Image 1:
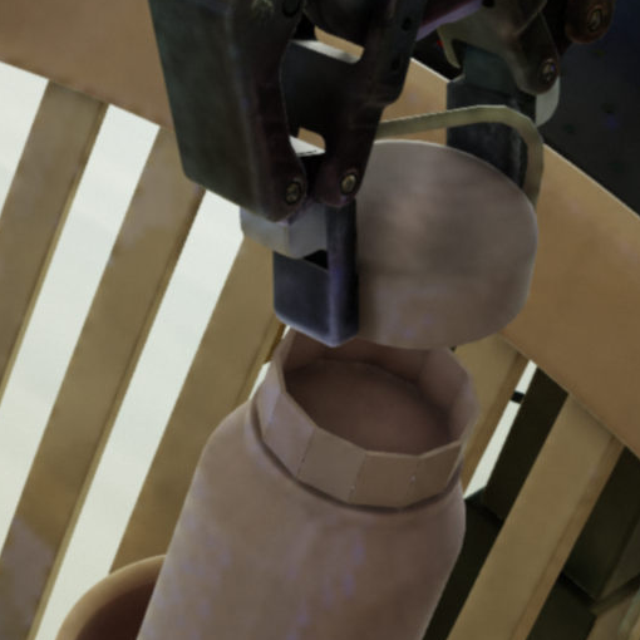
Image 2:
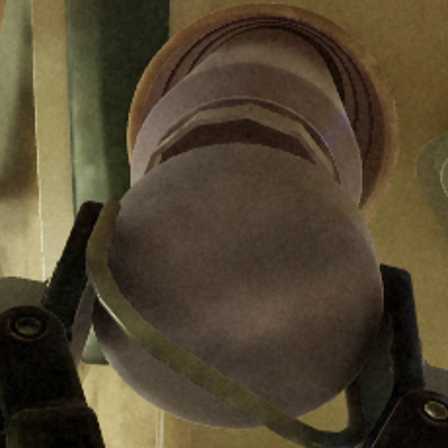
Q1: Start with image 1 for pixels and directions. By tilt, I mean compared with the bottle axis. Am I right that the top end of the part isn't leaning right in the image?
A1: Yes
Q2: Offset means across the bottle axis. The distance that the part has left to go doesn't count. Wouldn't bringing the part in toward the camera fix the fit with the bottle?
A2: No
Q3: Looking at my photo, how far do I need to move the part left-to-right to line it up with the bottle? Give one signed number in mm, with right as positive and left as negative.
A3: +3.2 mm
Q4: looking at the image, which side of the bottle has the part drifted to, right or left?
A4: left
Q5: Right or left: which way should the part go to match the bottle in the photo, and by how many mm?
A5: Right, 3.2 mm
